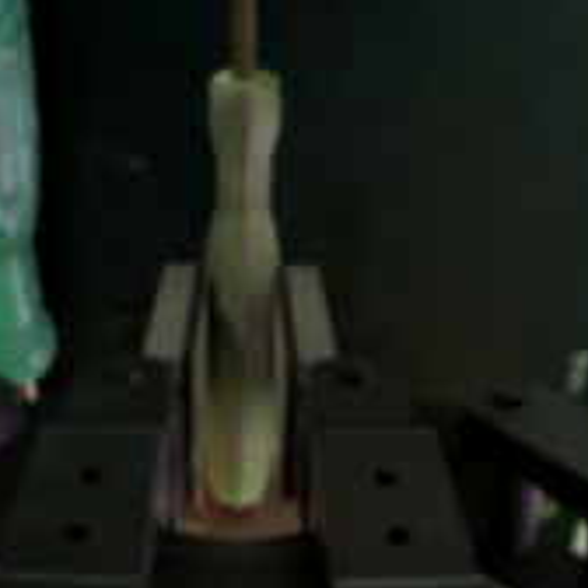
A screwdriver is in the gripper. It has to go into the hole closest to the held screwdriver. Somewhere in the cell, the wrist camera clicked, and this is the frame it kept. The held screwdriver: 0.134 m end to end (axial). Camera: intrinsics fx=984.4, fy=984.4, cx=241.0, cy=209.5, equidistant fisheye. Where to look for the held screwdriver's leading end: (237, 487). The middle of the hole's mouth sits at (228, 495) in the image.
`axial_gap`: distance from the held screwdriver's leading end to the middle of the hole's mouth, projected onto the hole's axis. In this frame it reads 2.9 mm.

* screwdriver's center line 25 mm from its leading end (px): (238, 373)
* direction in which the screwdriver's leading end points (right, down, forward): [-0.01, 0.91, 0.41]
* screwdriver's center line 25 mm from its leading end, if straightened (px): (237, 388)
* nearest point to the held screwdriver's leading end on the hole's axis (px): (228, 485)
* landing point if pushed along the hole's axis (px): (237, 497)
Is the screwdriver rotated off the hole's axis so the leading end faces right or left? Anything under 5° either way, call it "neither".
neither
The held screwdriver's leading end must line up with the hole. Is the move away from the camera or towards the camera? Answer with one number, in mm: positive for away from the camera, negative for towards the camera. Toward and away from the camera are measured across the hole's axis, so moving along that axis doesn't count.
0.4
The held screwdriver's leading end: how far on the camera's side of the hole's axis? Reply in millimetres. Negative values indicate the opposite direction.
0.4
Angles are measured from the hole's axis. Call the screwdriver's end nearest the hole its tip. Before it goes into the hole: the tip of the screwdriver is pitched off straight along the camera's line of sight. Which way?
Toward the lens
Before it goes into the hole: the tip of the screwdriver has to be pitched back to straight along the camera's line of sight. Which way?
Away from the lens
